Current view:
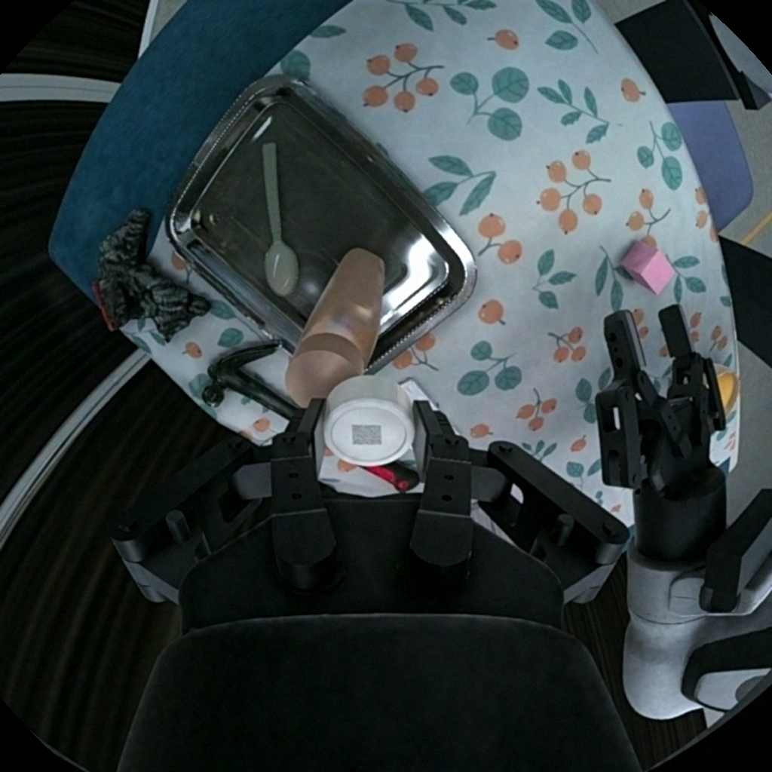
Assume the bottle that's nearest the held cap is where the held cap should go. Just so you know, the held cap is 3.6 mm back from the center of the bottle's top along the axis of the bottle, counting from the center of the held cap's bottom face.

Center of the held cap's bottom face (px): [368, 410]
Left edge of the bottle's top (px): [284, 377]
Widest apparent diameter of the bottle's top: 78 px
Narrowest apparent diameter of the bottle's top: 63 px
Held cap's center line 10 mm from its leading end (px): [368, 424]
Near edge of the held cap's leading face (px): [377, 375]
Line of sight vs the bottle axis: 36 degrees
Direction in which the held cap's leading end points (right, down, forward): [-0.04, -0.58, 0.81]
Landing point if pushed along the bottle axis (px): [369, 406]
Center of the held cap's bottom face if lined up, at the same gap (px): [321, 389]
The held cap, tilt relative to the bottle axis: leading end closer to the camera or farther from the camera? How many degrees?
1 degree closer
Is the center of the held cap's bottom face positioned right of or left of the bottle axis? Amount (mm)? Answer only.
23.9 mm right
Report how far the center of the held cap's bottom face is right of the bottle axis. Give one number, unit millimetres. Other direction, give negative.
23.9
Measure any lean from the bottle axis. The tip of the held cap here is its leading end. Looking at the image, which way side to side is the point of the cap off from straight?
Left
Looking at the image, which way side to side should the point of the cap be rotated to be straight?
Right
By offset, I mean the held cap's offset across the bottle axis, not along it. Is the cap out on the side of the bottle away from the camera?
Yes
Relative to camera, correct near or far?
Near
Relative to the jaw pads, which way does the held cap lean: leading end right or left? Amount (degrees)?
0 degrees
